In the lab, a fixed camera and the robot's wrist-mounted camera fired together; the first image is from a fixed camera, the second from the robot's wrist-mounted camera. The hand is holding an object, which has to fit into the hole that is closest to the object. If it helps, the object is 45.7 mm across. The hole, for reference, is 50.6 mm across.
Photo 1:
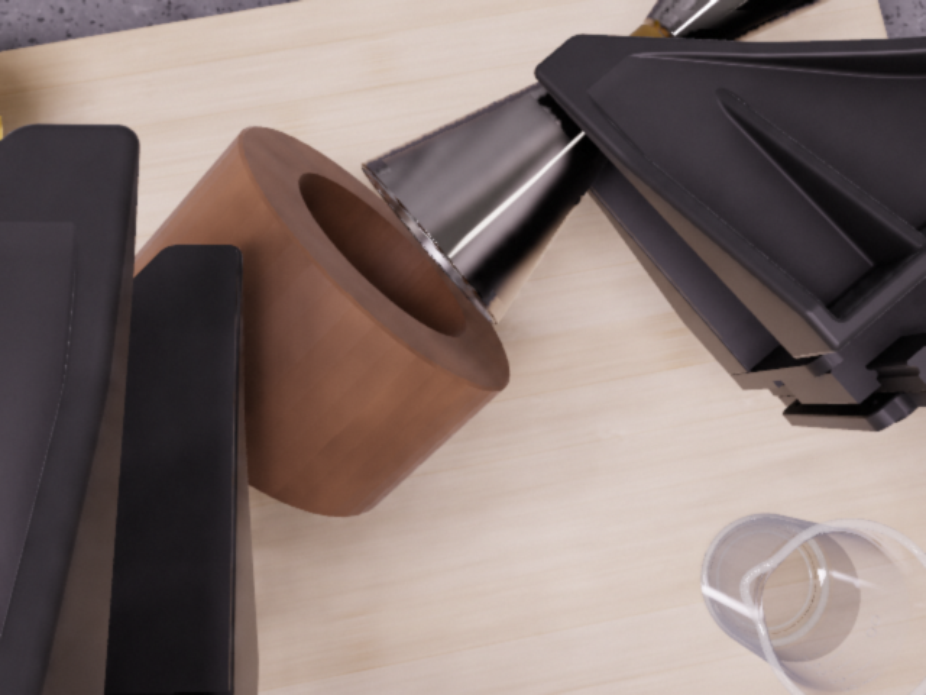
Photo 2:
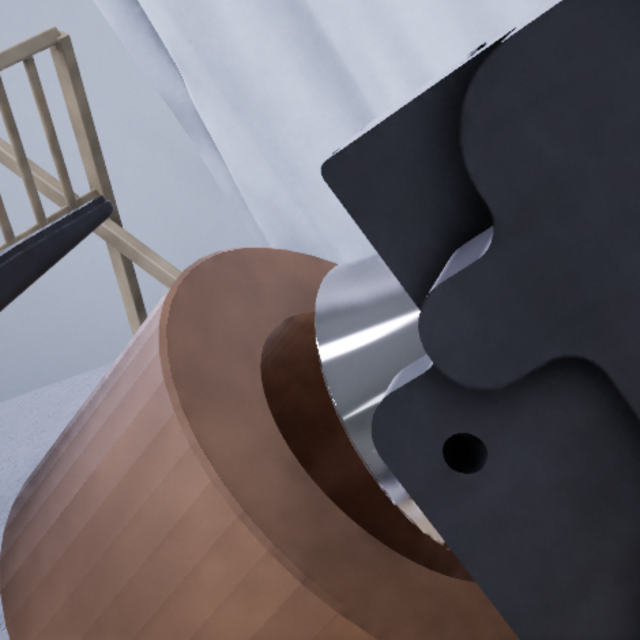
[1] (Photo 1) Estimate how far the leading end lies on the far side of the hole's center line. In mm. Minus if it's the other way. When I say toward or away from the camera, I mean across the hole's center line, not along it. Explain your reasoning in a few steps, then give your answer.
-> Photo 1: leading end at (427, 246), hole at (386, 253)
Photo 2: leading end at (423, 406), hole at (409, 437)
Let g be the gap along the axis, d the offset away from photo 1's camera, and s the offset to the right in photo 1
s ≈ 5.4 mm
In photo 1 it looks 7.4 mm out along the axis: 0.97 g + 0.25 d = 7.4
In photo 2 it looks -1.3 mm across the axis (right is positive): 0.93 d + 0.37 s = -1.3
Solving: g = 8.5 mm, d = -3.5 mm
So: -3.5
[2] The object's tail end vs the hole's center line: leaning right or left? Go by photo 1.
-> right
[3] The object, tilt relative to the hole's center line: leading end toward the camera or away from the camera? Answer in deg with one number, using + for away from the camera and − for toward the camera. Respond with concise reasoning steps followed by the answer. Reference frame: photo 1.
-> If it were straight, the object would be seen about 78° from end-on
It's seen about 93° from end-on
Its tail end leans 93 - 78 = 15° away from the camera, so its leading end points toward the camera
So: -15
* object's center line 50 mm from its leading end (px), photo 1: (600, 98)
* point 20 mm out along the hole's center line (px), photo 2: (493, 343)
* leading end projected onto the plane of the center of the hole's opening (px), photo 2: (387, 447)
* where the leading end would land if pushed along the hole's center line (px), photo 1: (401, 273)
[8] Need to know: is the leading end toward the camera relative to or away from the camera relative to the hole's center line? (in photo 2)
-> toward
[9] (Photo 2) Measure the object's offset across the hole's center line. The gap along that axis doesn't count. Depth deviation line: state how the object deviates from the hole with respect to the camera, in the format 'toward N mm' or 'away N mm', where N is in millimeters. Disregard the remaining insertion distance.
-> toward 6.3 mm
